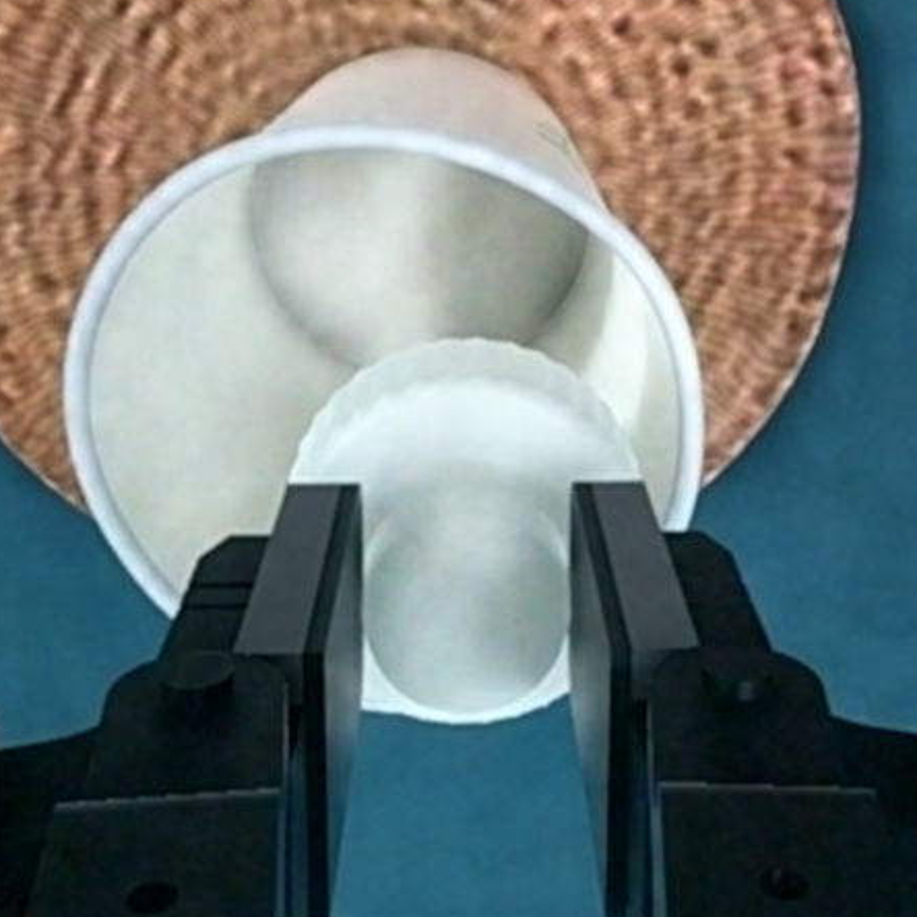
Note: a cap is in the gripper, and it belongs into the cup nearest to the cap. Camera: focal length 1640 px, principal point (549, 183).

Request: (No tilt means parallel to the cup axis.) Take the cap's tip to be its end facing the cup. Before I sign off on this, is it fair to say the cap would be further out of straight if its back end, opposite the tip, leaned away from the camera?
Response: No
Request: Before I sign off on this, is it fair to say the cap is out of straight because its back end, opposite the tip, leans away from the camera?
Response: No
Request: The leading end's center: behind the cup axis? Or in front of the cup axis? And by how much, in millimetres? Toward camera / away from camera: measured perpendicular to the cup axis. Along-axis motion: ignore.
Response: 3.7 mm behind
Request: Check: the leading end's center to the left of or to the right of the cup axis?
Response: right
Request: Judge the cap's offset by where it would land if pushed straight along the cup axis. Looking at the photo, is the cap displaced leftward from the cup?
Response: No
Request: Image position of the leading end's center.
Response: (465, 507)
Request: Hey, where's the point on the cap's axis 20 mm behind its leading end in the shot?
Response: (466, 584)
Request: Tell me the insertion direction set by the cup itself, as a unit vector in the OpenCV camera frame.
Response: [-0.04, -0.29, 0.96]
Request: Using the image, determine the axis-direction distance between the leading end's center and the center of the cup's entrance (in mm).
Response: 8.5
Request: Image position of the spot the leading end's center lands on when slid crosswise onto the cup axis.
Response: (378, 471)
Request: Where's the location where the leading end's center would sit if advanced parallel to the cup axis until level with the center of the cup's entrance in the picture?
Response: (466, 472)
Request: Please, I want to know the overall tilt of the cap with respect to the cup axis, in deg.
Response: 7
